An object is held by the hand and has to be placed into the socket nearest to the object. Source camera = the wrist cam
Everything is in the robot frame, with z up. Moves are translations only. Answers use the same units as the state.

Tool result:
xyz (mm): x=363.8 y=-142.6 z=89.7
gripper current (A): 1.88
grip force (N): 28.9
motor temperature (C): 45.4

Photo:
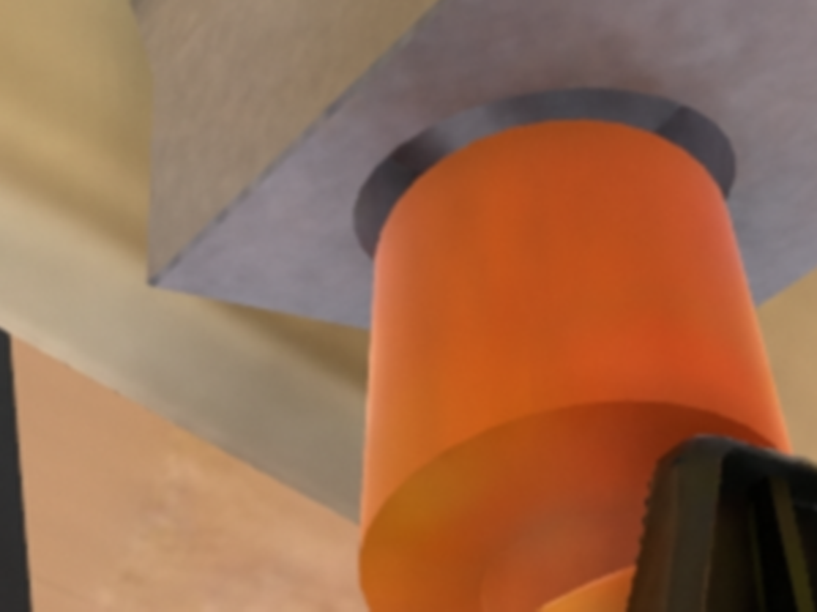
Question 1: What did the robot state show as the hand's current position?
x=363.8 y=-142.6 z=89.7
